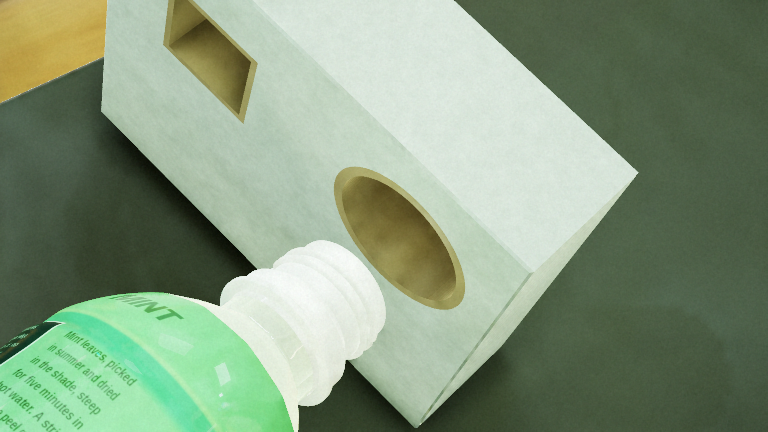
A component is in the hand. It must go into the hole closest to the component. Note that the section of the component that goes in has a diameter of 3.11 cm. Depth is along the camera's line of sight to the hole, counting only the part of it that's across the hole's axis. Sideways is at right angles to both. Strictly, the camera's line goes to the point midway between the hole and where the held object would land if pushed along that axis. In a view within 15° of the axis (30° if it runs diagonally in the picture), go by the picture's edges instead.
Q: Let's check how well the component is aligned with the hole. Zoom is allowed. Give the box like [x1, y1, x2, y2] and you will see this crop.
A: [120, 42, 510, 432]
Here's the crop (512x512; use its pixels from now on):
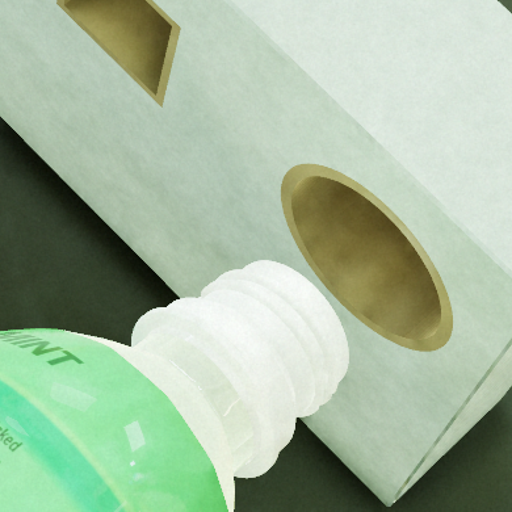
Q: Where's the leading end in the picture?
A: (294, 322)
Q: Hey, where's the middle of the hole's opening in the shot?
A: (364, 259)
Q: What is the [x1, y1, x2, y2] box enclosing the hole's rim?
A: [291, 176, 441, 339]
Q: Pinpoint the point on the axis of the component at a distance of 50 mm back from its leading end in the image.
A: (80, 490)
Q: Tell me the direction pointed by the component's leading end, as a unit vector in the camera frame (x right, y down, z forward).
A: [0.65, -0.49, 0.58]
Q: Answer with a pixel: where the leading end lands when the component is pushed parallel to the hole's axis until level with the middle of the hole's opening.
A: (365, 260)
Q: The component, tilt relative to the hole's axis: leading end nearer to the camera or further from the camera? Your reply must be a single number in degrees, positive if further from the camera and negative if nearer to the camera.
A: 9.9
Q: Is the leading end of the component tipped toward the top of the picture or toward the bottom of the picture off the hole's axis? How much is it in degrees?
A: Down, 2.7°
